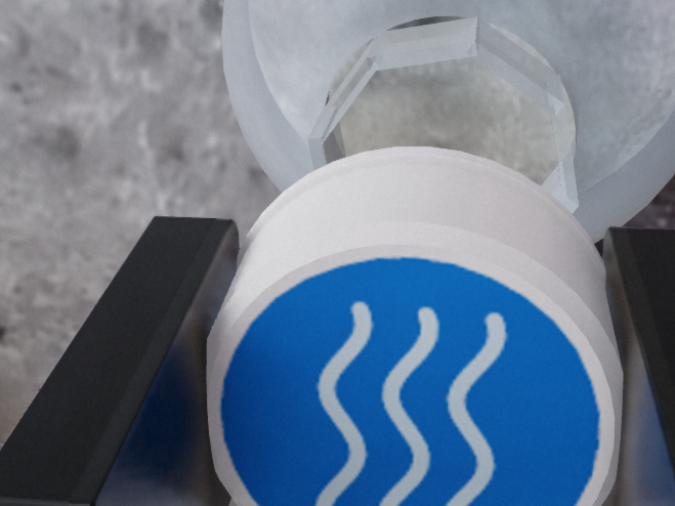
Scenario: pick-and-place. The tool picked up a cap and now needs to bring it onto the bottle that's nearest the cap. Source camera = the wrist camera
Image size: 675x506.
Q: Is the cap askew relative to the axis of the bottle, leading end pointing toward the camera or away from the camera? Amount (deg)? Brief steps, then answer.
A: Leading end at (417, 326)
10 mm back along its center line: (410, 395)
If it were straight, that would be at (407, 390)
The difference has a component of 3.5 px away from the camera
At about 11.92 px/mm, that's 3.5 / 11.92 = 0.3 mm
Its rear end leans asin(0.3 / 10) = 2° that way, so its leading end points toward the camera
=> toward, 2°
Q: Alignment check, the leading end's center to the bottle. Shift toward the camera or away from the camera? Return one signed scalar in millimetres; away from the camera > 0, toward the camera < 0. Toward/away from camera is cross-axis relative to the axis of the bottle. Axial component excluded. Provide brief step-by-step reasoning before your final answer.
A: Leading end at (417, 326), bottle at (441, 172)
Gap along the axis ≈ 18.5 mm
Pushed straight on, it lands at (430, 236)
Its miss has a component of 65.6 px away from the camera
Scale that way ≈ 9.67 px/mm
Offset = 65.6 / 9.67 = 6.8 mm
=> -6.8
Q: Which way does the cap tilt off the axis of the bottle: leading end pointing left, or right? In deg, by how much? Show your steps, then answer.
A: Leading end at (417, 326)
10 mm back along its center line: (410, 395)
If it were straight, that would be at (407, 390)
The difference has a component of 3.9 px right
At about 13.7 px/mm, that's 3.9 / 13.7 = 0.3 mm
Its rear end leans asin(0.3 / 10) = 2° that way, so its leading end points left
=> left, 2°
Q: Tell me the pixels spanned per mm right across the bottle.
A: 10.6
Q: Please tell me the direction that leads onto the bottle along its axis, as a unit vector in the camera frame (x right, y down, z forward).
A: [0.16, -0.30, 0.94]
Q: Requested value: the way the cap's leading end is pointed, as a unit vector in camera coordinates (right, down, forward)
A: [0.13, -0.33, 0.94]
